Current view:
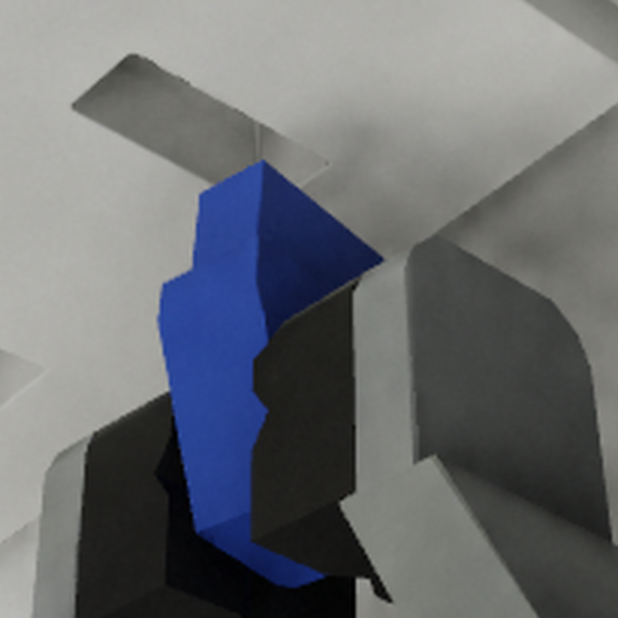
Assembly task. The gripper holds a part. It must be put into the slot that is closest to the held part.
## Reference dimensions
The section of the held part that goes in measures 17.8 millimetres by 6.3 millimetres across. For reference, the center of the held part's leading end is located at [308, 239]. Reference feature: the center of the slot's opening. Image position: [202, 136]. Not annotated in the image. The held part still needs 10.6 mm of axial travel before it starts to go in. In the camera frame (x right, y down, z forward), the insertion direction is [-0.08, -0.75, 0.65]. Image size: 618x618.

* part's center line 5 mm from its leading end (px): [305, 291]
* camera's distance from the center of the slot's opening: 15.0 cm
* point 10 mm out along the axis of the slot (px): [210, 234]
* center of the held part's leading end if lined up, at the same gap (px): [211, 240]
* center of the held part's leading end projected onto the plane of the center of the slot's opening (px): [295, 135]

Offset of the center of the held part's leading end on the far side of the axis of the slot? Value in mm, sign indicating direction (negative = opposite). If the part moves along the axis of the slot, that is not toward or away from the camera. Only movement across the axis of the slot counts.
1

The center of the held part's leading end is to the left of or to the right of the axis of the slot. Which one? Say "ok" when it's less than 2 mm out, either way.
right

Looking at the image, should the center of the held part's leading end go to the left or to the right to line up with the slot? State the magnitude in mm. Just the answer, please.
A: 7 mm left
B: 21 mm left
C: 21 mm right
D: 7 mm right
A

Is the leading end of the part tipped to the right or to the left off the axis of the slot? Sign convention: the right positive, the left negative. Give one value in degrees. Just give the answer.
8

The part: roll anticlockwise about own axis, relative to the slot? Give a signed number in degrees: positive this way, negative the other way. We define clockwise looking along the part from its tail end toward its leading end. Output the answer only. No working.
-7

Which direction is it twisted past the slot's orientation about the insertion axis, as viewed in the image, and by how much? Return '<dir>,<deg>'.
clockwise,7

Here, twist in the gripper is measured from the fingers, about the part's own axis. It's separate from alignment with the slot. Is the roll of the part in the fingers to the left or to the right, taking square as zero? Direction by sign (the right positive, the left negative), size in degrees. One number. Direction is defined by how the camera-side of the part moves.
6
